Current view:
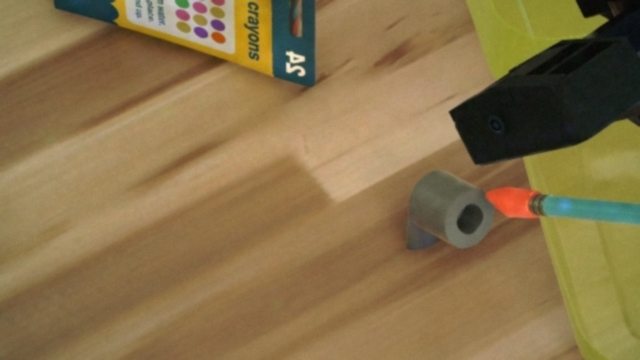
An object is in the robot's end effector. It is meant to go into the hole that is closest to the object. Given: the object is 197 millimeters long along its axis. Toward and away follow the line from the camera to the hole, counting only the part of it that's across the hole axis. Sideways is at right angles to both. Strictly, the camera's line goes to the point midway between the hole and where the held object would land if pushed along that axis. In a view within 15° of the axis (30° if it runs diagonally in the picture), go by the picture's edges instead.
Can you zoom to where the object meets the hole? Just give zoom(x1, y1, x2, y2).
zoom(430, 140, 570, 280)
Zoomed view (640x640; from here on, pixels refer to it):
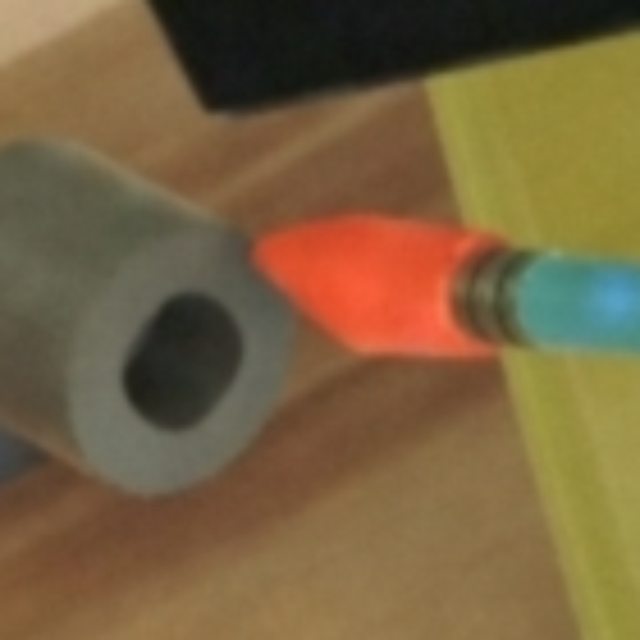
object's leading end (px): [287, 276]
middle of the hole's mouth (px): [182, 362]
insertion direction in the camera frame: [-0.55, -0.32, 0.77]
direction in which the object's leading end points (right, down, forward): [-0.61, -0.06, 0.79]
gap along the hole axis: 6.3 mm
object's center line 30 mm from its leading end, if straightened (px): [524, 402]
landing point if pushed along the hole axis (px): [239, 251]
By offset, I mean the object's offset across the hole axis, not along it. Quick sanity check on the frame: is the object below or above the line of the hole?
Above
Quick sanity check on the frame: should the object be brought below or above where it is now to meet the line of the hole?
Below
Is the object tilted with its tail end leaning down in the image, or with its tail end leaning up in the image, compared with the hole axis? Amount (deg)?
up, 14.7°
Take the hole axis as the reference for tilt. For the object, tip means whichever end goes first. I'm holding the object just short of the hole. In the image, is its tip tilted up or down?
Down
